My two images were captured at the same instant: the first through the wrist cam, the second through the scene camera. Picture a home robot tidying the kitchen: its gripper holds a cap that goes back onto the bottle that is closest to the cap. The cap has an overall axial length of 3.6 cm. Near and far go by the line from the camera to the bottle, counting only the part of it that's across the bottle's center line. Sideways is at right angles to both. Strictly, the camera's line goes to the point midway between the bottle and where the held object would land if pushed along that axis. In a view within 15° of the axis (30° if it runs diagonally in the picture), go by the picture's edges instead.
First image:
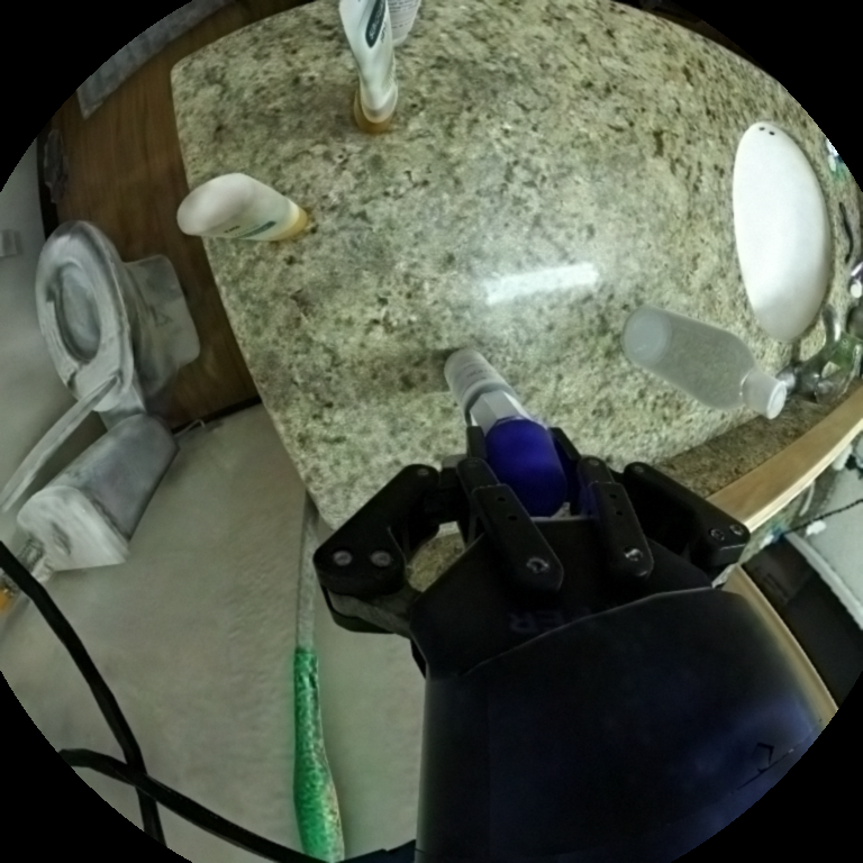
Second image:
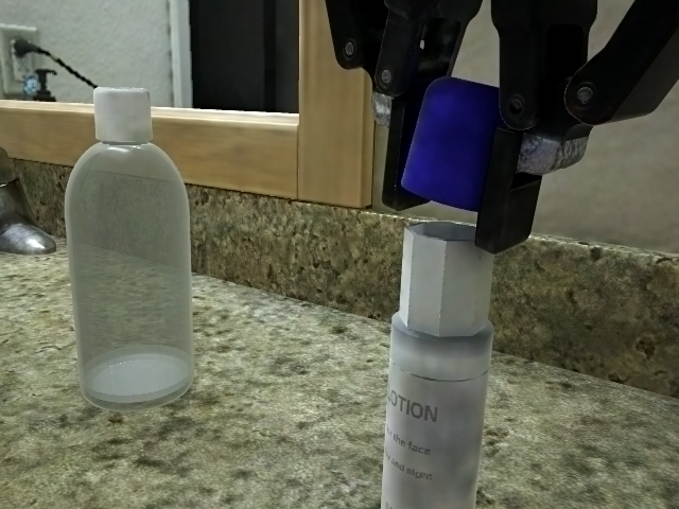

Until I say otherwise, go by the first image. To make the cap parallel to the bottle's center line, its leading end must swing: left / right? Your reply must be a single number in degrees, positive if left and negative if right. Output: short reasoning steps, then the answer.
Leading end at (516, 451)
30 mm back along its center line: (526, 495)
If it were straight, that would be at (539, 488)
The difference has a component of 14.3 px left
At about 2.41 px/mm, that's 14.3 / 2.41 = 5.9 mm
Its back end leans asin(5.9 / 30) = 11° that way, so its leading end points right
Answer: 11
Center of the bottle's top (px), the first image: (511, 440)
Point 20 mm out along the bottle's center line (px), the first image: (524, 461)
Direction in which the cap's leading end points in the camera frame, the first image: [0.05, -0.56, 0.83]
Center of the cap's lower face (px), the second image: (454, 196)
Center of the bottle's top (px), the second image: (450, 230)
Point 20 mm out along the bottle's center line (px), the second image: (454, 170)
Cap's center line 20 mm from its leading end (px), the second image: (471, 136)
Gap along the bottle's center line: 11.9 mm
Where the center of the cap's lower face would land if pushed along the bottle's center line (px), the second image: (451, 231)
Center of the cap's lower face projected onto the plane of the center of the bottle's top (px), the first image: (508, 438)
